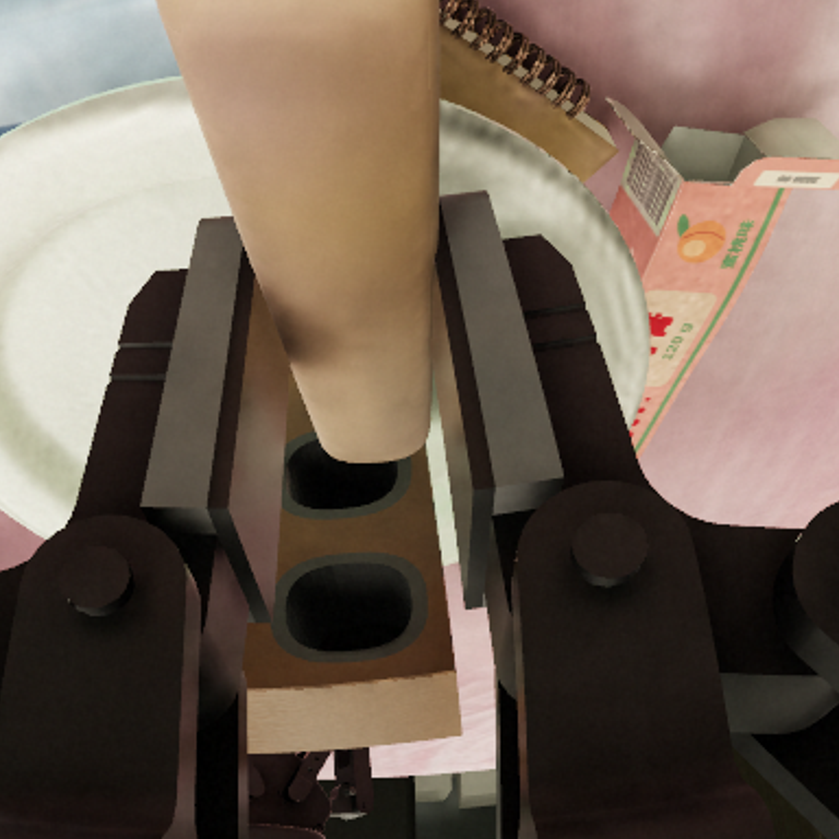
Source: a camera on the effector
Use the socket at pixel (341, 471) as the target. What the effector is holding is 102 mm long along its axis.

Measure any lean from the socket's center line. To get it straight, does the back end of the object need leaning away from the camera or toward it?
Away from the camera
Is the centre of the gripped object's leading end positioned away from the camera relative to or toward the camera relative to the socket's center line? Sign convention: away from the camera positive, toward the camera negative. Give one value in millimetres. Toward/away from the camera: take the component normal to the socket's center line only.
-10.0
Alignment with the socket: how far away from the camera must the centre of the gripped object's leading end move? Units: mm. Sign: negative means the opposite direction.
10.0
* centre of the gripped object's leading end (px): (374, 425)
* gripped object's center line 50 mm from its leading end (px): (352, 295)
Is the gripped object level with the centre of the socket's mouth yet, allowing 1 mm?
no
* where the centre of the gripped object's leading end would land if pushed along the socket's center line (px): (390, 503)
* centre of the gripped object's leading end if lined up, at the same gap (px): (318, 391)
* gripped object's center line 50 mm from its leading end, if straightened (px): (322, 184)
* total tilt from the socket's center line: 20 degrees
